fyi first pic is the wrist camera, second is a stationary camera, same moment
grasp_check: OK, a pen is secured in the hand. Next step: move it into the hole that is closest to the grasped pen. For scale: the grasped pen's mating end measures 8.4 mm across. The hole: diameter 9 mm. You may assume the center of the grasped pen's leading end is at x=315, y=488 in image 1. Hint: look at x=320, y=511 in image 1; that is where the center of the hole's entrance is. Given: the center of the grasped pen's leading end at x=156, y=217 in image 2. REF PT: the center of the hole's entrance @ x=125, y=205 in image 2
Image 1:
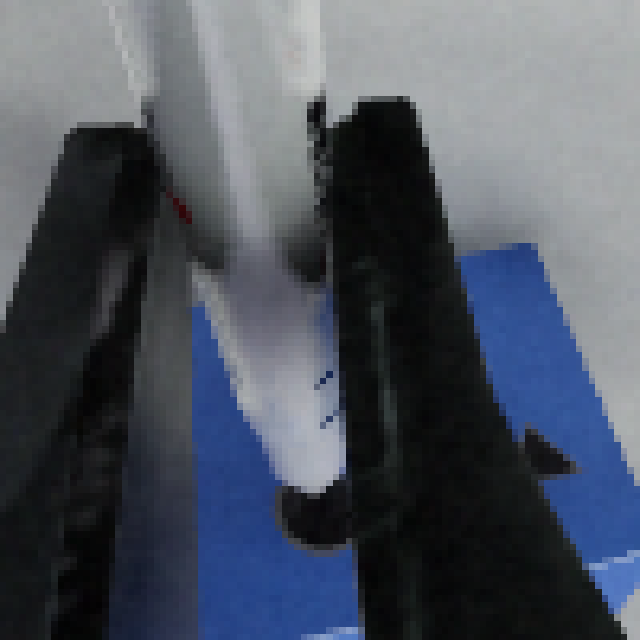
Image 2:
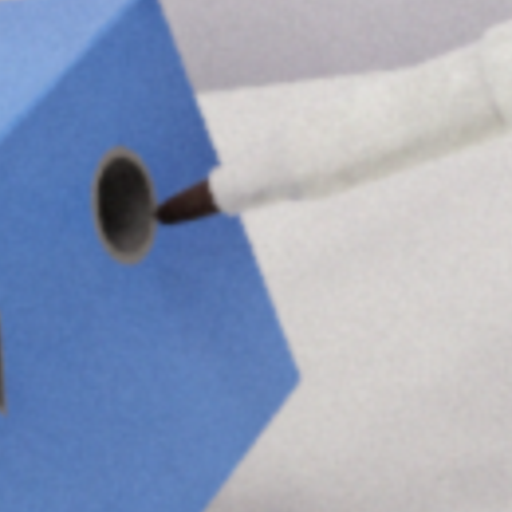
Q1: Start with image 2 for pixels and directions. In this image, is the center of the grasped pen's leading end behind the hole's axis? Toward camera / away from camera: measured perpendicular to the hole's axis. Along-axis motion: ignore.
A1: Yes
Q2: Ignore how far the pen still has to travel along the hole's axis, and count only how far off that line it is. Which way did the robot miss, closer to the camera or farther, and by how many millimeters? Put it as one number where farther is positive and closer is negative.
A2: +1 mm
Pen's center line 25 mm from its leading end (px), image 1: x=302, y=428
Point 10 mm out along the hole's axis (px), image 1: x=331, y=471
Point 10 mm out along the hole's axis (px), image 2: x=218, y=196
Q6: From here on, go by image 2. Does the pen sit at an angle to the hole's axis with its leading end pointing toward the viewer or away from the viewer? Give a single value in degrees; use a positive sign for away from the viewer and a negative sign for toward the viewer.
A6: -7
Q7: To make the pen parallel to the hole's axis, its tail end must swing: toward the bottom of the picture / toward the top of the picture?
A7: Down
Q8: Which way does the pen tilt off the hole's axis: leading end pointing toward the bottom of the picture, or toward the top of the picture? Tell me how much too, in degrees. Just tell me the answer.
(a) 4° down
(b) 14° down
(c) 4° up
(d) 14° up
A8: b
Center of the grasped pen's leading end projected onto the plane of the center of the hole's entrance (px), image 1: x=313, y=498
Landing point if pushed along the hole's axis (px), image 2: x=132, y=219
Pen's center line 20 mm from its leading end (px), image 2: x=348, y=144
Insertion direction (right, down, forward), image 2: [-0.89, 0.10, 0.45]
